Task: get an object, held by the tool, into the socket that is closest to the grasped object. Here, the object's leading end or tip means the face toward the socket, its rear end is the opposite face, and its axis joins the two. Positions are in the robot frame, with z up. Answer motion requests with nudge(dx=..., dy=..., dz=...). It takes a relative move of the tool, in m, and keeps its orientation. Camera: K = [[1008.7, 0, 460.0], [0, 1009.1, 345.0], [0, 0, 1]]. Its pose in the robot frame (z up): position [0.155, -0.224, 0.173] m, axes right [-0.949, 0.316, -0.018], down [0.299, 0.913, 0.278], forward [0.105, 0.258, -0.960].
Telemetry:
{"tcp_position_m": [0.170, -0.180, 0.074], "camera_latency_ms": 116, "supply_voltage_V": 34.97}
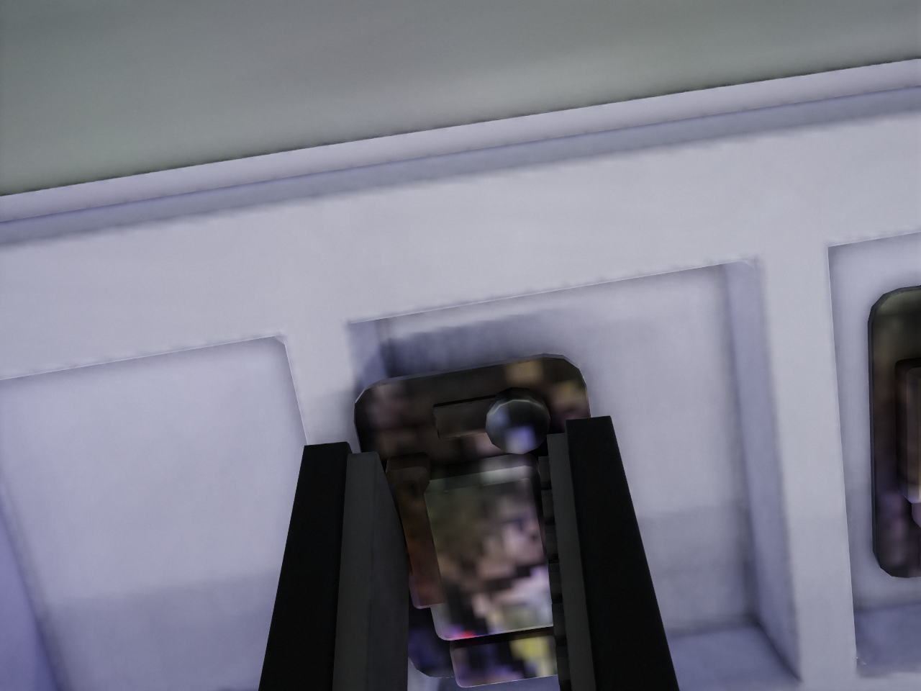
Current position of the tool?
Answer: [0.170, -0.180, 0.074]
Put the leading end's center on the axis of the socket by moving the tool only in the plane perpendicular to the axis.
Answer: nudge(dx=-0.010, dy=0.003, dz=0.000)
